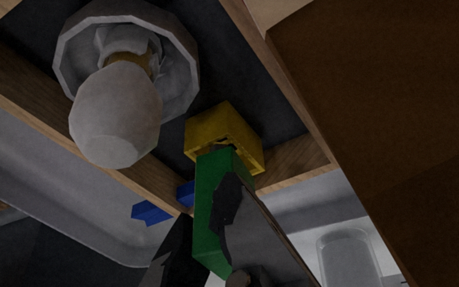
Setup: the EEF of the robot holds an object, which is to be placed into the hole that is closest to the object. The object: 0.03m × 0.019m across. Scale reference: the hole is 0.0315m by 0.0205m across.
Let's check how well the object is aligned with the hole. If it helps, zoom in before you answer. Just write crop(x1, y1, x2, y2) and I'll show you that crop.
crop(120, 47, 360, 287)
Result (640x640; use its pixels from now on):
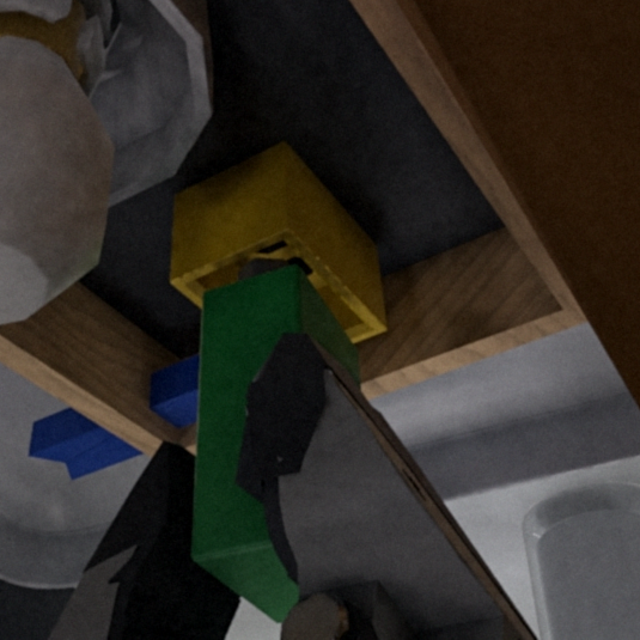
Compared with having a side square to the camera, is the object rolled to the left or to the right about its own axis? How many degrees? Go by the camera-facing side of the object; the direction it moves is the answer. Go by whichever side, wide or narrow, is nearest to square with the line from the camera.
left, 23.4°
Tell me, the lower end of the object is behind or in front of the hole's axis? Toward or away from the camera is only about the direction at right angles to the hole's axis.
in front
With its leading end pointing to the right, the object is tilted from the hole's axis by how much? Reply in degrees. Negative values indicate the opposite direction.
+0.8
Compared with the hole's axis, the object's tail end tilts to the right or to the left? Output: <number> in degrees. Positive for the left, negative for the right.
+0.8
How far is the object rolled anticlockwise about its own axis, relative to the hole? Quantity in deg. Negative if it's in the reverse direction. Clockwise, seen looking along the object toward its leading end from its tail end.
-8.5
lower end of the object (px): (279, 289)
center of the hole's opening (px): (282, 307)
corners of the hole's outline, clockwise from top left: (186, 284), (285, 240), (372, 329), (280, 364)
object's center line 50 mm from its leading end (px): (285, 544)
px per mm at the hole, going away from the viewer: 3.1
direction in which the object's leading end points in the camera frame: [-0.03, -0.77, 0.64]
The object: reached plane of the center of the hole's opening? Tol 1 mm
no
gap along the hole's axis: 3 mm
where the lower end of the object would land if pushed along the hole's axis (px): (278, 276)
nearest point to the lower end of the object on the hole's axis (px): (283, 320)
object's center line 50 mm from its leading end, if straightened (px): (289, 543)
